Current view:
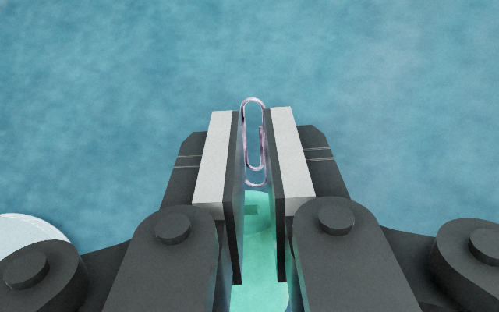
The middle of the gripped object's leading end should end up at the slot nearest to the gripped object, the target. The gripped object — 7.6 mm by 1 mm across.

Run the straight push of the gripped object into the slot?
Not yet. Swing the gripped object's back end 13° further from the camera, pivoting on its leading end. Turn it 13° anticlockwise, as seen from its back end. Shift the gripped object 5.6 mm to the left and 1.8 mm nearer to the camera. Then push it straight in.

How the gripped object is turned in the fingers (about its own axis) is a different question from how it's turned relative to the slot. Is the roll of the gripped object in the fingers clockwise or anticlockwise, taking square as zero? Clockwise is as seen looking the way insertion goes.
clockwise

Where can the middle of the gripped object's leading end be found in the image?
(256, 187)

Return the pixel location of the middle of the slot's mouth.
(239, 210)

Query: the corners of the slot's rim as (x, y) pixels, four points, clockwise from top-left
(219, 207), (259, 204), (260, 214), (217, 216)

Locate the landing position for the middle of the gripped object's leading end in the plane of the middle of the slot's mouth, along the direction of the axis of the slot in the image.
(257, 205)

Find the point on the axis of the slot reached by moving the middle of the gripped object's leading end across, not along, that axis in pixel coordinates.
(237, 191)
